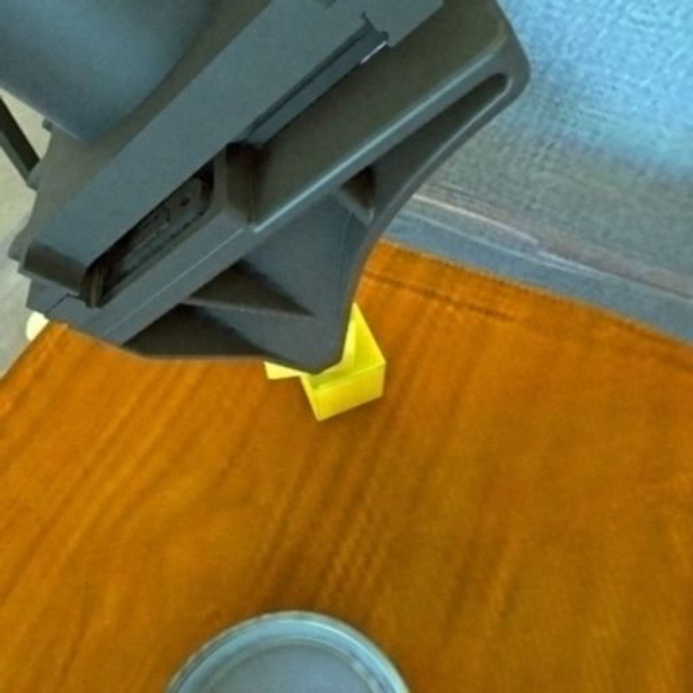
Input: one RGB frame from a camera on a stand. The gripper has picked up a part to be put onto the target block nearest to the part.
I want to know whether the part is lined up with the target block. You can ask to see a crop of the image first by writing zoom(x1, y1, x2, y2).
zoom(180, 220, 440, 480)
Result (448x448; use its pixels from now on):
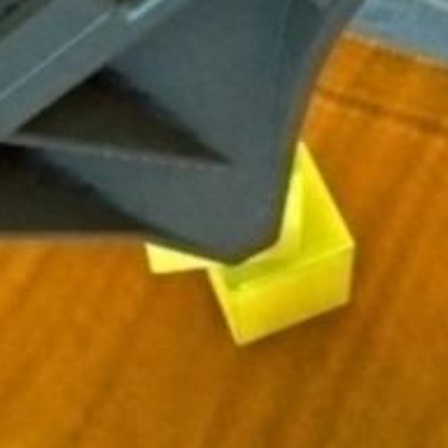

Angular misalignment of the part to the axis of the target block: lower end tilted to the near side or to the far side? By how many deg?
4 degrees to the near side

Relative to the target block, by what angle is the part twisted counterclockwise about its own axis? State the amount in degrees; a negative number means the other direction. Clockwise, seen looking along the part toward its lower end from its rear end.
-15

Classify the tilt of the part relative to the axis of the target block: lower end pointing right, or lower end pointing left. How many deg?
1 degree left

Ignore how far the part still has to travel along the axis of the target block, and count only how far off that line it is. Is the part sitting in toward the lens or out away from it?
in

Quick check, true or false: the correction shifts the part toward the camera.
False

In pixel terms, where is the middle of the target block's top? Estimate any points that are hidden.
[268, 213]

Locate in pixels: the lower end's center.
[222, 207]

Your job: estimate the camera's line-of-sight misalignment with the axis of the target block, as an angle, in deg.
29

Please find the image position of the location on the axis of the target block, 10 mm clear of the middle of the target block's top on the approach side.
[266, 189]

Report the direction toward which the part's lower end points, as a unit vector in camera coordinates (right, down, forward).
[0.01, 0.55, 0.83]

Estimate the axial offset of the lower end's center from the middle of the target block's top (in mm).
6.4

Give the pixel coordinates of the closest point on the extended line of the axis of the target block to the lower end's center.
[267, 198]

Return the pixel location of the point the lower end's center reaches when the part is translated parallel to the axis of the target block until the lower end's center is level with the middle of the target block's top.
[224, 222]

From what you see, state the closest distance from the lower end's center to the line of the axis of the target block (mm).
9.6
